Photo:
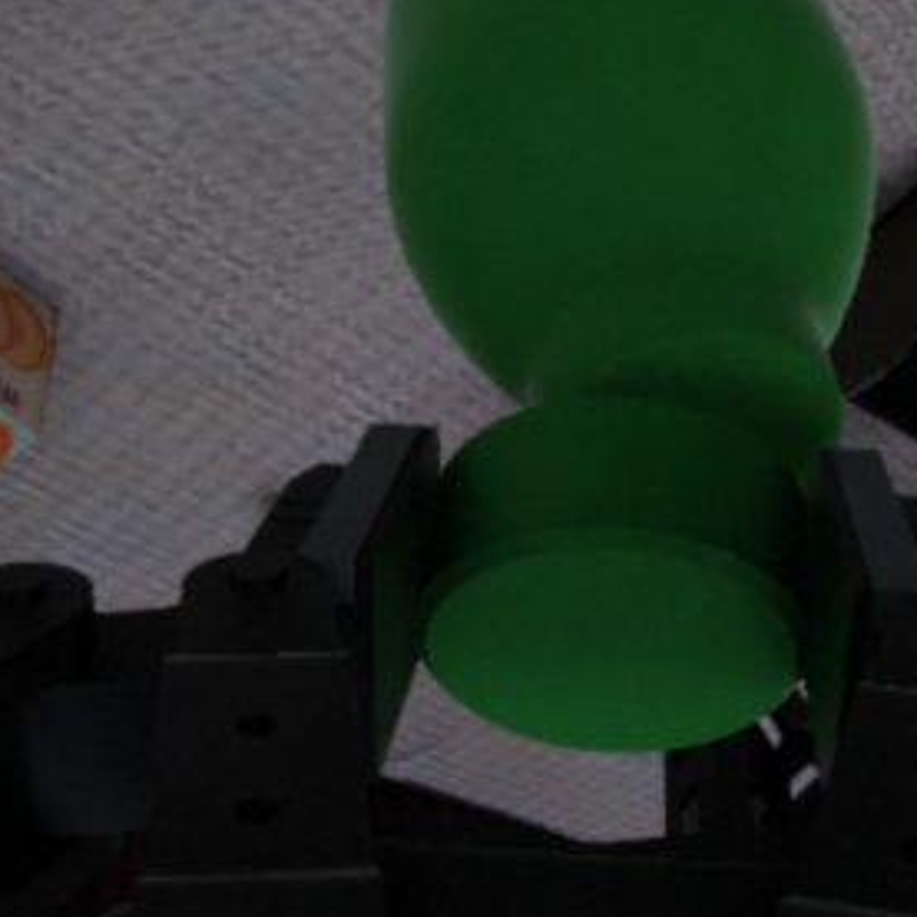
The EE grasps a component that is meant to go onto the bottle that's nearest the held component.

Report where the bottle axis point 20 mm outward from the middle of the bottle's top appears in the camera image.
(727, 604)
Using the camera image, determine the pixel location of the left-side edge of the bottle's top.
(544, 485)
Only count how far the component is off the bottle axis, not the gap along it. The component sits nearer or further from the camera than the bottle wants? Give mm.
Further, 2.1 mm.
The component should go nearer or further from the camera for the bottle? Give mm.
Nearer, 2.1 mm.
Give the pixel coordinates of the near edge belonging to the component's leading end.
(591, 397)
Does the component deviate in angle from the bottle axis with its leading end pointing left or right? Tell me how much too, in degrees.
10° right
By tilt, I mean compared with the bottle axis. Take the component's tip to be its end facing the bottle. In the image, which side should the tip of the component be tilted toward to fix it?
Left
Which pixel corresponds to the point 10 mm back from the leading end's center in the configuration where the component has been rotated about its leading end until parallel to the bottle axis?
(632, 599)
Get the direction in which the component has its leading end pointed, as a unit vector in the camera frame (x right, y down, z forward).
[0.08, -0.69, 0.72]
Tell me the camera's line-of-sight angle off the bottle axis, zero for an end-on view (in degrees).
49
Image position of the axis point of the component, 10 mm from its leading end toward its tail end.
(614, 600)
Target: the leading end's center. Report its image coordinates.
(620, 524)
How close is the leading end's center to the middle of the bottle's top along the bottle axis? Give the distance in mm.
5.6 mm
